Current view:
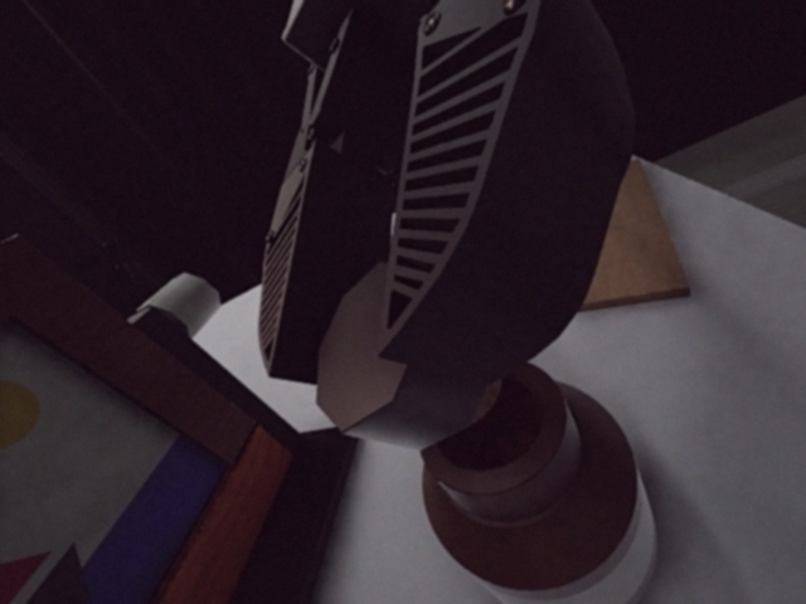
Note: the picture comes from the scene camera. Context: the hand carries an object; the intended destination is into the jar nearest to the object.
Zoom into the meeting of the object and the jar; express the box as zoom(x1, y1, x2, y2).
zoom(270, 230, 580, 540)
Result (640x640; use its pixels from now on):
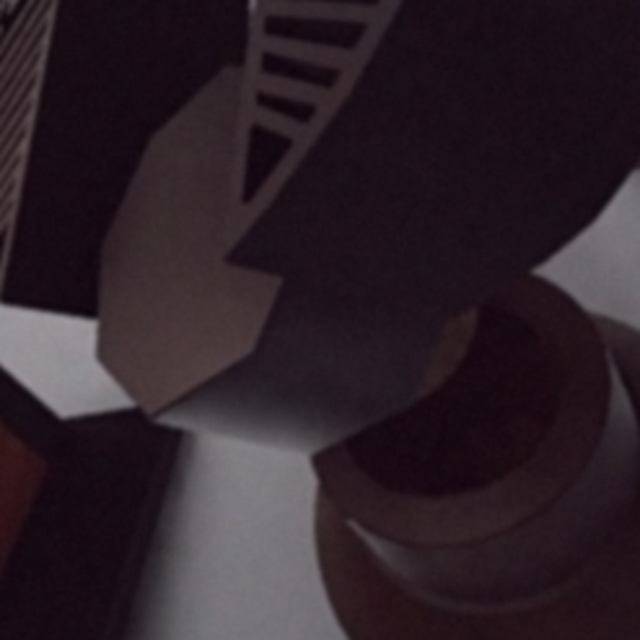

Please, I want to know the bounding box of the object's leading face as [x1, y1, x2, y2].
[337, 223, 483, 408]

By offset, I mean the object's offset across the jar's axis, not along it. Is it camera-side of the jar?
No.

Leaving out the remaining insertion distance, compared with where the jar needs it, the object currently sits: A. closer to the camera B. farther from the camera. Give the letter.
B

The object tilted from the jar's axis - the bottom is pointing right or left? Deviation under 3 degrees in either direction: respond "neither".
Right

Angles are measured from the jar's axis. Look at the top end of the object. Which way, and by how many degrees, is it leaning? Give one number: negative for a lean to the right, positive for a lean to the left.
+23°

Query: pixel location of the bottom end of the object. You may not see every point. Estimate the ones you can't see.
(403, 311)

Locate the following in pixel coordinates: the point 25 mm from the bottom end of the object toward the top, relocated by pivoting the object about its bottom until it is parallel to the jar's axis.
(296, 142)

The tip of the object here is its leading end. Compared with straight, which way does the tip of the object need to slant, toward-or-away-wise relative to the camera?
Toward the camera

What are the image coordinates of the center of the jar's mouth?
(442, 382)

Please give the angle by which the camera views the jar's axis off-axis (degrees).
39 degrees

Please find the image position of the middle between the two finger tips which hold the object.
(226, 321)

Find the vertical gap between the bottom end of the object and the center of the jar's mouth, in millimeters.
7.5 mm

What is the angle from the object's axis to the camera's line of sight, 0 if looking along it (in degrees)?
42 degrees
